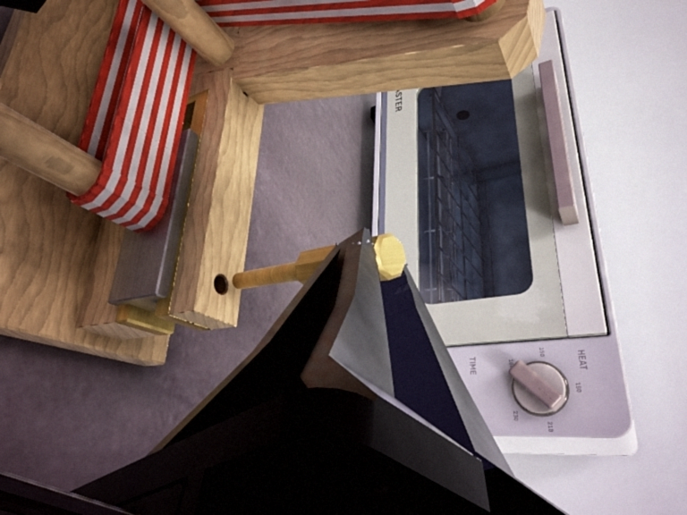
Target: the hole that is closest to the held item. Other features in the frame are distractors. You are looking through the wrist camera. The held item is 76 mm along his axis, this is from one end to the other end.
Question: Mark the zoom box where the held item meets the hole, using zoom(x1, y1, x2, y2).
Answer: zoom(170, 230, 310, 370)
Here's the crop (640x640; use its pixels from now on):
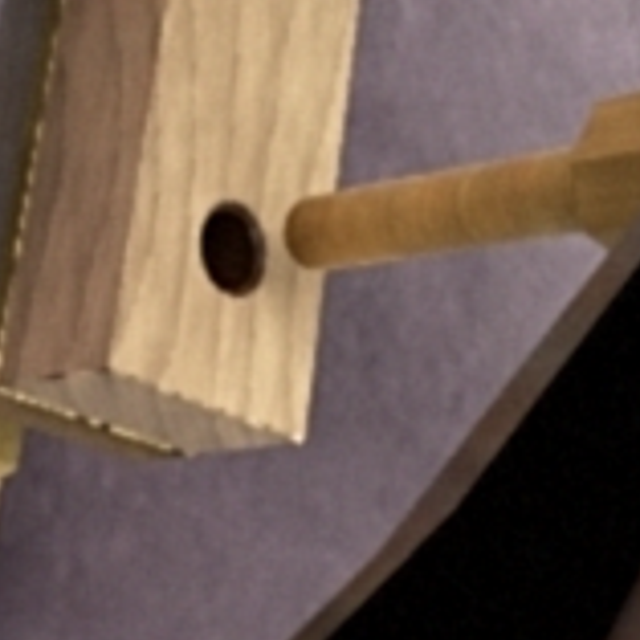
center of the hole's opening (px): (235, 249)
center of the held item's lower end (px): (307, 234)
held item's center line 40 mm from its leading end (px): (615, 183)
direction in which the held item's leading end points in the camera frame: [-0.67, 0.12, 0.73]
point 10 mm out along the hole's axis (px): (333, 232)
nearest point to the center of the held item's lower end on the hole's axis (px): (274, 242)
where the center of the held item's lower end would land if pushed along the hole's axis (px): (267, 241)
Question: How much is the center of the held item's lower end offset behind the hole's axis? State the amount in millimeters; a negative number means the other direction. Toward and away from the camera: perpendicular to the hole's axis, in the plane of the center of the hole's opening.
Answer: 4
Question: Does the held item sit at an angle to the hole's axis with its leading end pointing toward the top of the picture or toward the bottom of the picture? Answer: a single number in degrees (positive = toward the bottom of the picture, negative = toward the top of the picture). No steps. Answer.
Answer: 0
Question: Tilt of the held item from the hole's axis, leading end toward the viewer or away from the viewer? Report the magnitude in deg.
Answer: away, 19°
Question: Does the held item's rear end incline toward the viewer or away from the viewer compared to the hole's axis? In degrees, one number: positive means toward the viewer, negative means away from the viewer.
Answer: 19
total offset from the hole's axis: 4 mm
